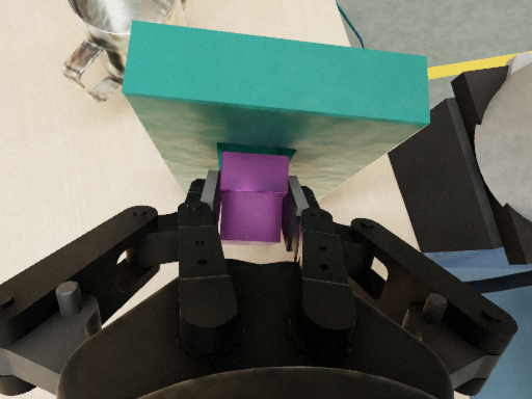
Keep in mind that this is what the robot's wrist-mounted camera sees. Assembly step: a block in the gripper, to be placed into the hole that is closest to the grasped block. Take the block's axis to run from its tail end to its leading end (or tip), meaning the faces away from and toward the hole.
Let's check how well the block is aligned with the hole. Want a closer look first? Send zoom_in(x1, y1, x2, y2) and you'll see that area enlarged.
zoom_in(200, 100, 360, 260)
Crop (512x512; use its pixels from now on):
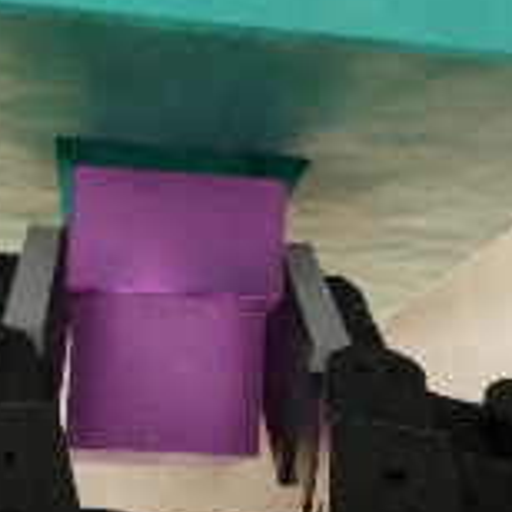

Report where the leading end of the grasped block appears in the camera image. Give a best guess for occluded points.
[165, 227]

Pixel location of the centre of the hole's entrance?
[167, 217]

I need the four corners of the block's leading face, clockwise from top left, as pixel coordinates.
[72, 163], [287, 179], [229, 272], [76, 262]

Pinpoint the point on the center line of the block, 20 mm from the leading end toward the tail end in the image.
[159, 344]

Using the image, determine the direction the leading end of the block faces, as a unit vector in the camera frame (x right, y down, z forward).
[0.04, -0.98, 0.17]

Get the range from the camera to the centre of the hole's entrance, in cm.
17.9 cm

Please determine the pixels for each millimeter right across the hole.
6.0

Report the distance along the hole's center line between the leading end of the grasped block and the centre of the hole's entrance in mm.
1.0 mm

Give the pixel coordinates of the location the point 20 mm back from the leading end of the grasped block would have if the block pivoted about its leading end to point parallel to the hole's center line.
[158, 343]

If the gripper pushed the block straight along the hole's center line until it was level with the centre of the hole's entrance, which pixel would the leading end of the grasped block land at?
[165, 222]

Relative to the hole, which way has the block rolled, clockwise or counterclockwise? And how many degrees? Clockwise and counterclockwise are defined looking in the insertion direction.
0°

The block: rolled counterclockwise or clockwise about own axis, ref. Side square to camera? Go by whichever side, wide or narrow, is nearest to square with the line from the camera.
Clockwise

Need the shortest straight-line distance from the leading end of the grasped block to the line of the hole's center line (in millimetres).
2.8
